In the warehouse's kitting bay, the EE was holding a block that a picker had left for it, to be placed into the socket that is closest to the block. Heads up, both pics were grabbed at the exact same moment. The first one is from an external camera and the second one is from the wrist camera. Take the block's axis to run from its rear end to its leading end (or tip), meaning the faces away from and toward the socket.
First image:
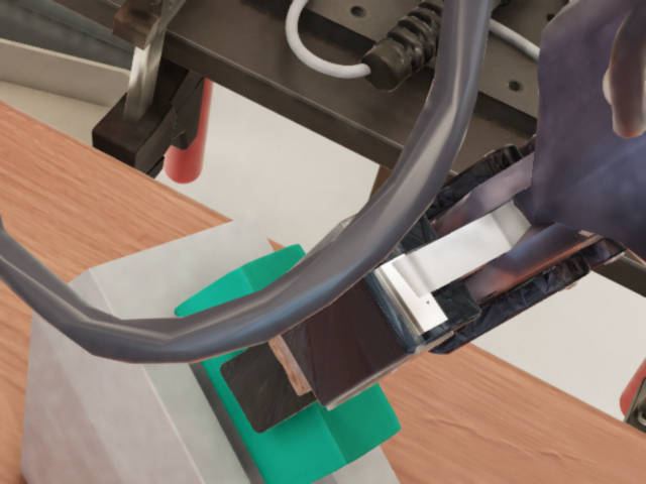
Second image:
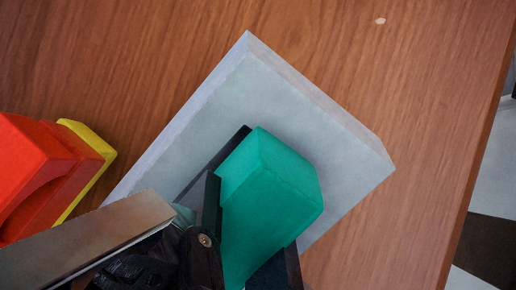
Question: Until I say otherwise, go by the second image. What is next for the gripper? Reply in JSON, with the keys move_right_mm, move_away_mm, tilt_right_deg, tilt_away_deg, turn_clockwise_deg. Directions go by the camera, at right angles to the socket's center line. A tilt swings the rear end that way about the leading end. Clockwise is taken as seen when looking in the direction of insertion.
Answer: {"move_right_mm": -4.9, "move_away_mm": 2.9, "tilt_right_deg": 1, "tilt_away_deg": 1, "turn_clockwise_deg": 1}
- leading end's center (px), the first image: (253, 388)
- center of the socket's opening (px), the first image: (255, 408)
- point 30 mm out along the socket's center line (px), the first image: (329, 366)
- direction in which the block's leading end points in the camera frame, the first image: [-0.67, 0.43, 0.60]
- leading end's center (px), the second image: (237, 197)
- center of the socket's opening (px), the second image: (224, 201)
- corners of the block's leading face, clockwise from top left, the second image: (256, 122), (315, 165), (220, 261), (163, 226)
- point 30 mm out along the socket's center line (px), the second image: (222, 252)
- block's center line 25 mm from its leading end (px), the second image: (235, 237)
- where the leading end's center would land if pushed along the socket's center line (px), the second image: (237, 195)
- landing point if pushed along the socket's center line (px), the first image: (250, 389)

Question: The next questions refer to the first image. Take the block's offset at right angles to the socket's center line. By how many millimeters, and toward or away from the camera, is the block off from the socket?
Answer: 2 mm away from the camera.
